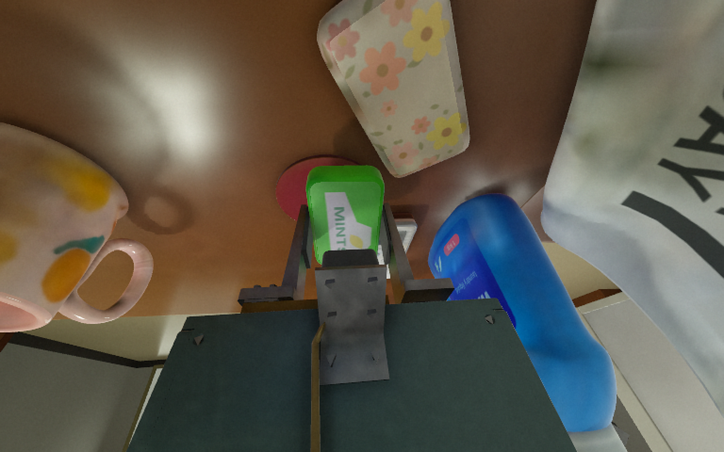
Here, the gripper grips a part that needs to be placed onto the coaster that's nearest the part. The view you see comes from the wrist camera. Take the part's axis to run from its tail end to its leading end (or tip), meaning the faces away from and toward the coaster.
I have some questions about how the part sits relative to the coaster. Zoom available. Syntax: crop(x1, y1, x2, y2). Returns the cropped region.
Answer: crop(280, 50, 530, 300)
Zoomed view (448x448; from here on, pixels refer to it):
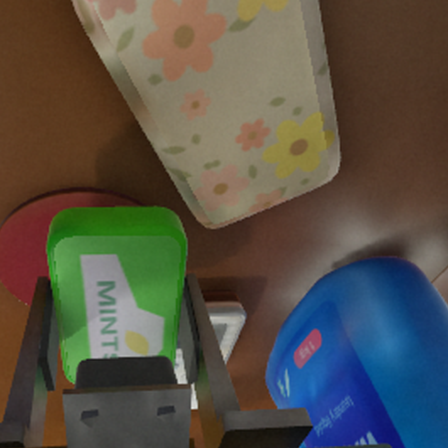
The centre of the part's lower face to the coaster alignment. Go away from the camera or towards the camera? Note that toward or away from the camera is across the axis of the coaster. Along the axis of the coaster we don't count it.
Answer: away
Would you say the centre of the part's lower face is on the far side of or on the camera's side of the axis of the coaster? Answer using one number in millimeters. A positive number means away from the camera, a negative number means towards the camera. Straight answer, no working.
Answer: -11.8
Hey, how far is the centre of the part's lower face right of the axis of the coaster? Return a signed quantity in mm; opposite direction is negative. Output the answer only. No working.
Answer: 14.2
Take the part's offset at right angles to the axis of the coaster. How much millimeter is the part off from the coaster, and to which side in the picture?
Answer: 14.2 mm to the right
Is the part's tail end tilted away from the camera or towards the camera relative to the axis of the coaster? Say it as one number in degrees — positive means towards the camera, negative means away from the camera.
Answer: 14
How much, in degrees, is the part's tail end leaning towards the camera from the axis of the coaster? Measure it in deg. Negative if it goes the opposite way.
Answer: 14
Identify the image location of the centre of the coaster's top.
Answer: x=87, y=266
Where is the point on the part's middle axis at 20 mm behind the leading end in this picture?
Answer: x=119, y=320
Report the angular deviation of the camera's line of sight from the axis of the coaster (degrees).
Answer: 47 degrees
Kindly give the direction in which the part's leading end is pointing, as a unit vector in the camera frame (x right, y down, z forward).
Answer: [-0.09, -0.64, 0.77]
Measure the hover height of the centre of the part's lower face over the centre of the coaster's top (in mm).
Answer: 27.2 mm
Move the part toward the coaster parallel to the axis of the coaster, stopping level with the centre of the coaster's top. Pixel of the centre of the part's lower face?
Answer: x=114, y=249
